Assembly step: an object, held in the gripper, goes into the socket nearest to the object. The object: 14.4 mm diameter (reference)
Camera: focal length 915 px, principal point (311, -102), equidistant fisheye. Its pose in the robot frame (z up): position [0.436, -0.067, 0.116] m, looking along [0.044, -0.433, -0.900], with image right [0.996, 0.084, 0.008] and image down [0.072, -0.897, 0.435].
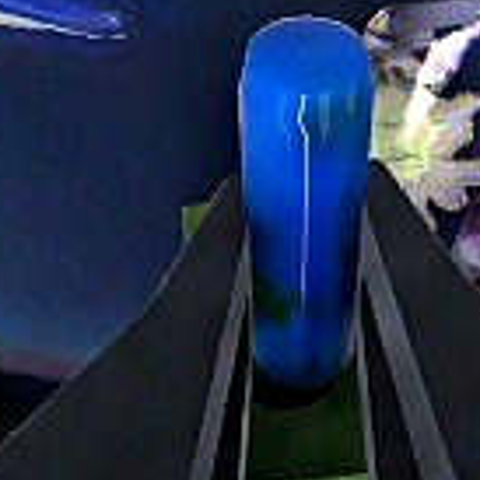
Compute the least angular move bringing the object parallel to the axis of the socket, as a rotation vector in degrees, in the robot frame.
[-4, 0, 1]

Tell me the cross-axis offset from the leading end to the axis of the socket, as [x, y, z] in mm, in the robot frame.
[-2.5, -0.2, 2.0]

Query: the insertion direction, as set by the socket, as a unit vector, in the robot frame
[0.08, -1.00, 0.00]

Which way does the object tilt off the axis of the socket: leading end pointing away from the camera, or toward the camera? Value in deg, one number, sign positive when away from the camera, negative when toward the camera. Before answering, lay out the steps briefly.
Leading end at (302, 350)
50 mm back along its center line: (305, 99)
If it were straight, that would be at (299, 79)
The difference has a component of 18.9 px toward the camera
At about 5.64 px/mm, that's 18.9 / 5.64 = 3.4 mm
Its rear end leans asin(3.4 / 50) = 4° that way, so its leading end points away from the camera
Answer: 4

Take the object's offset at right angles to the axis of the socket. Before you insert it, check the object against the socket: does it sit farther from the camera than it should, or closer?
Farther

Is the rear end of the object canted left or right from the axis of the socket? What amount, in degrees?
right, 1 degree

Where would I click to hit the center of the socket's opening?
(284, 367)

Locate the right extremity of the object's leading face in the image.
(351, 348)

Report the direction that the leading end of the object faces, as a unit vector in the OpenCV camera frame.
[-0.01, 0.87, 0.49]

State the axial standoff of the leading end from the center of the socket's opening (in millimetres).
1.7 mm

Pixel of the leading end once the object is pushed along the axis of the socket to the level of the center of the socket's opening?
(302, 356)
